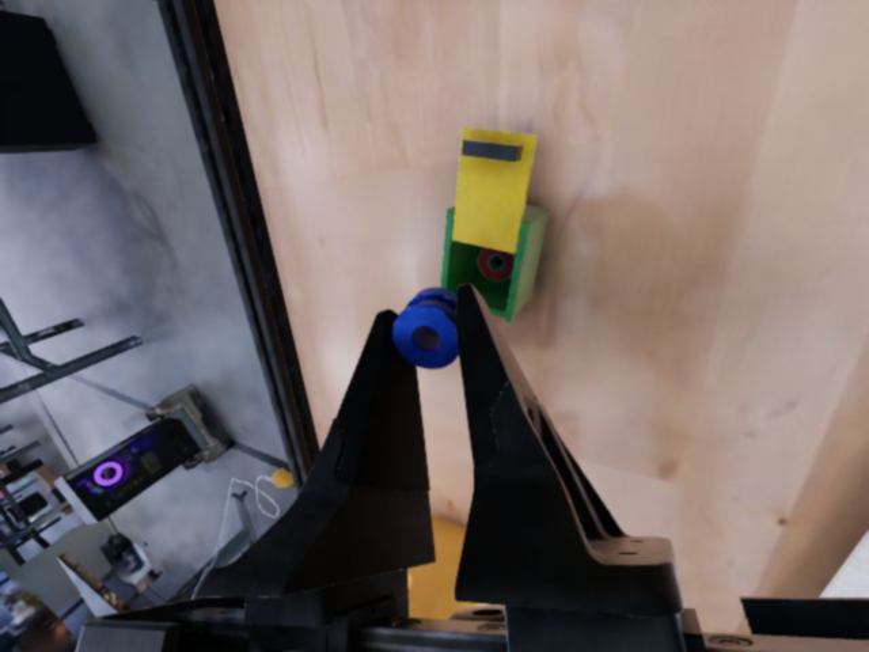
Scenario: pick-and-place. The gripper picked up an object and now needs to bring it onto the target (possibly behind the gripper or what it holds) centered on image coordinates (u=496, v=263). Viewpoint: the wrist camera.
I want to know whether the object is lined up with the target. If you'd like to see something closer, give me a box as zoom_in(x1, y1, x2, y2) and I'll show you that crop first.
zoom_in(380, 180, 570, 370)
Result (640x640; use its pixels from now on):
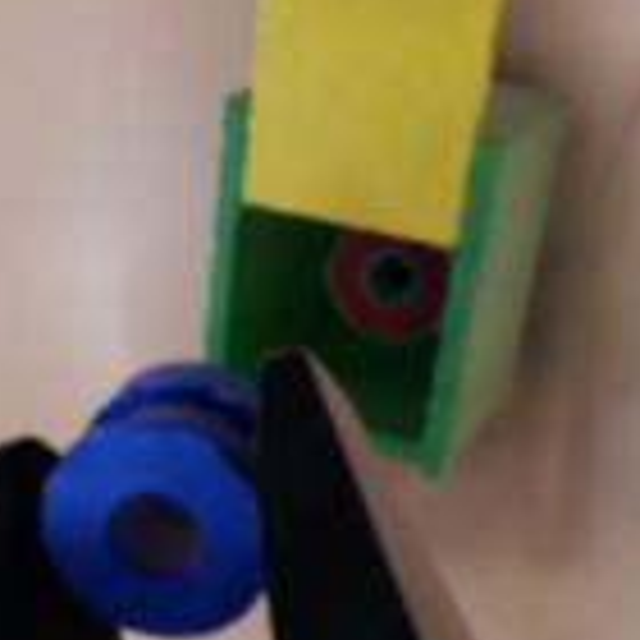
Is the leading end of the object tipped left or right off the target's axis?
Left
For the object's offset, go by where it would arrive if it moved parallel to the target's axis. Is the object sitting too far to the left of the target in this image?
No
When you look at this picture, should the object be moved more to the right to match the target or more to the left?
left
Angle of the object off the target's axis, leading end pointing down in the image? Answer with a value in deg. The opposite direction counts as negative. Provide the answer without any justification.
-1.1
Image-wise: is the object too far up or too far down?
Too far up
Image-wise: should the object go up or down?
Down
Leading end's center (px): (198, 463)
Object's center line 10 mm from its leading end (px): (167, 514)
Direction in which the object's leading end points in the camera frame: [0.27, -0.45, 0.85]
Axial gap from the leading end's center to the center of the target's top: 70.4 mm
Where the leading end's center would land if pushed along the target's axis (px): (432, 258)
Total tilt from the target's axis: 11.0°
